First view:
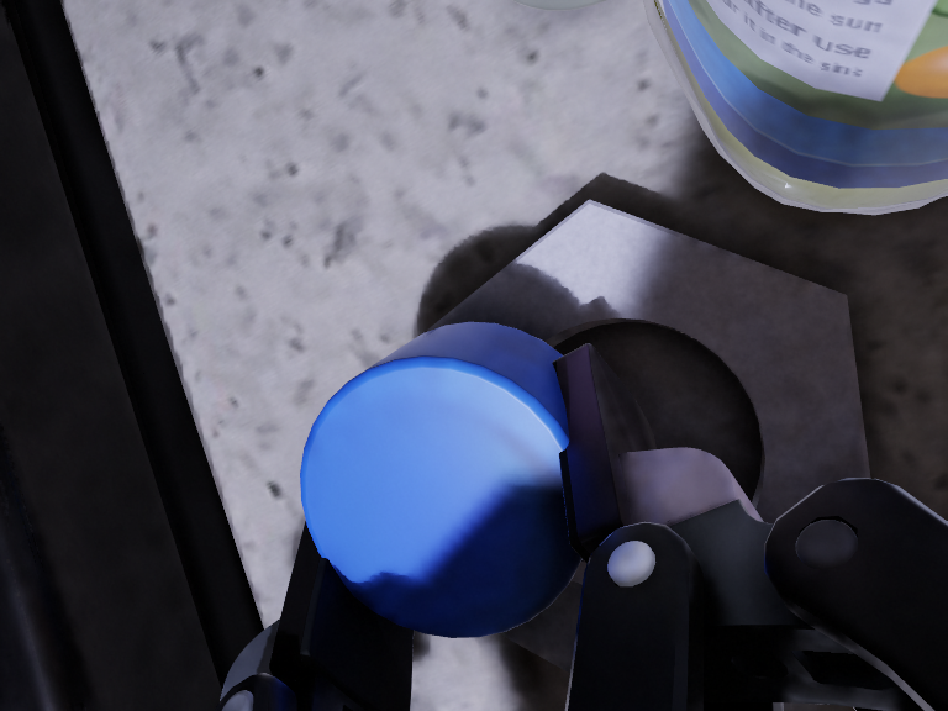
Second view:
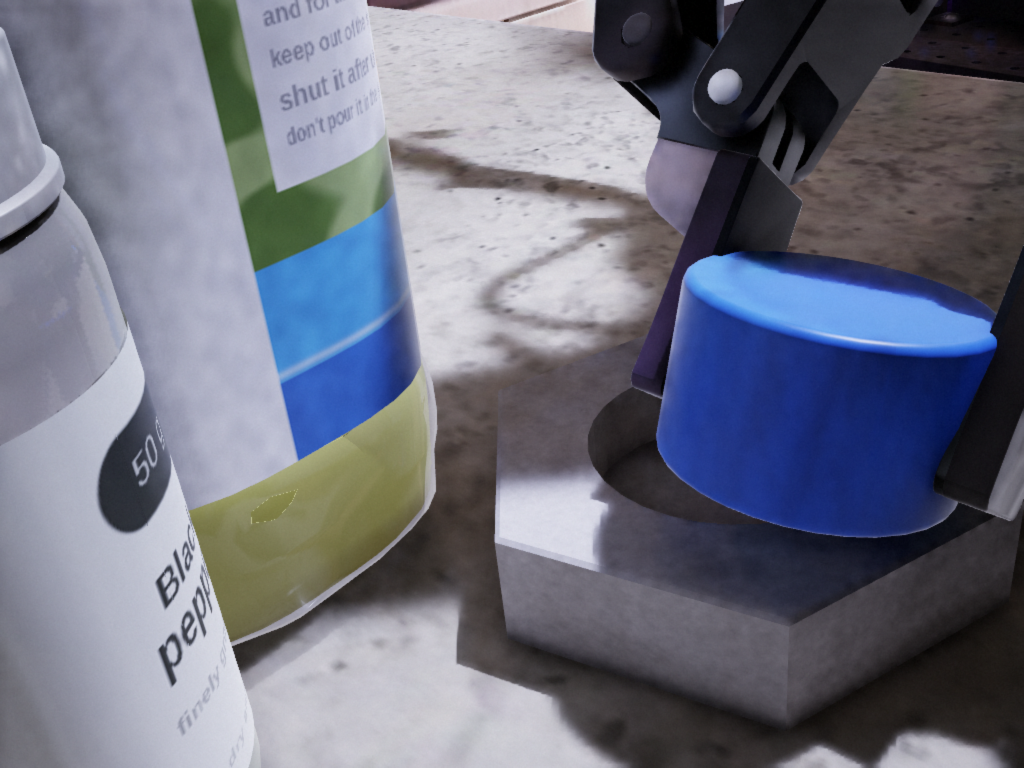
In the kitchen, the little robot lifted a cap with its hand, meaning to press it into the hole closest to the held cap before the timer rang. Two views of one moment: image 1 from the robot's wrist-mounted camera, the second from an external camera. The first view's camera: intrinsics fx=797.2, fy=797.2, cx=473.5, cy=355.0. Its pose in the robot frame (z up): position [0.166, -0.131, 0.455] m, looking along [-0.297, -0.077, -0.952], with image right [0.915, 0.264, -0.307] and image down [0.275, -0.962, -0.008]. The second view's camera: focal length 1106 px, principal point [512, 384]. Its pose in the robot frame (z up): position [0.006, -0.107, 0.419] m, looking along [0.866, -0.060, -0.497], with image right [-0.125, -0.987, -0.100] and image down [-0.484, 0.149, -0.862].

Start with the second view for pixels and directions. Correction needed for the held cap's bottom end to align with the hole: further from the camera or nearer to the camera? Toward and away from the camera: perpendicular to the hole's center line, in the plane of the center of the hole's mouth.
further

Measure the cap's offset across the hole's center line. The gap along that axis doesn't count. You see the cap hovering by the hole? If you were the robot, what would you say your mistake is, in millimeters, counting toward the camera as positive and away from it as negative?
+19.1 mm

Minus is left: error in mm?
10.6 mm

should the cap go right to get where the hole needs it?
no

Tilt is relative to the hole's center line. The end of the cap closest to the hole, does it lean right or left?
It leans left.

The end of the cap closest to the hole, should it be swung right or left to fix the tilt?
It should be swung right.

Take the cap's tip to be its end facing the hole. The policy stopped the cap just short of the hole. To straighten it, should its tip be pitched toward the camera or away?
Its tip should be pitched away from the camera.

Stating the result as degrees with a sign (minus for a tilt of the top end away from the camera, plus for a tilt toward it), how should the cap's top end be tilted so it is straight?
+11°

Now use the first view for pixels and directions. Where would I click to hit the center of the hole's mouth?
[618, 455]

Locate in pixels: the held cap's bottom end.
[482, 442]

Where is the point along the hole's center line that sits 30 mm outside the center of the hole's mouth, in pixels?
[588, 480]

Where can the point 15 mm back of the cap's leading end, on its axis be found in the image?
[459, 475]

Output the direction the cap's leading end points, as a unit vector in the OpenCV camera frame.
[0.25, -0.23, 0.94]

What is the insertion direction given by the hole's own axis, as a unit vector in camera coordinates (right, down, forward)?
[0.31, 0.01, 0.95]

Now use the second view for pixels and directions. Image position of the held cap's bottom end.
[802, 467]

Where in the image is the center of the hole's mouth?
[730, 436]

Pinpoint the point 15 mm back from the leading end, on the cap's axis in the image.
[823, 369]

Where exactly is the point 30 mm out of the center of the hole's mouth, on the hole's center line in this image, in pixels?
[730, 267]

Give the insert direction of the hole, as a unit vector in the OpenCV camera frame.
[0.10, 0.86, 0.50]

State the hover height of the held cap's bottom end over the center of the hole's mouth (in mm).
7.5

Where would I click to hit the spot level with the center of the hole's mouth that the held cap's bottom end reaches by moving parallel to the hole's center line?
[800, 509]

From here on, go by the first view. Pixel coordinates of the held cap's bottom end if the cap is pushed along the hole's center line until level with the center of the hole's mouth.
[495, 438]

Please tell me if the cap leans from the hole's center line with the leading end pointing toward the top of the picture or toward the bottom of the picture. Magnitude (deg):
14° up

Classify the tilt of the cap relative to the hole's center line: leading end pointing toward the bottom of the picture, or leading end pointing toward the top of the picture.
up

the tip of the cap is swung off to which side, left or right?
left

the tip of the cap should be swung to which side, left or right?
right
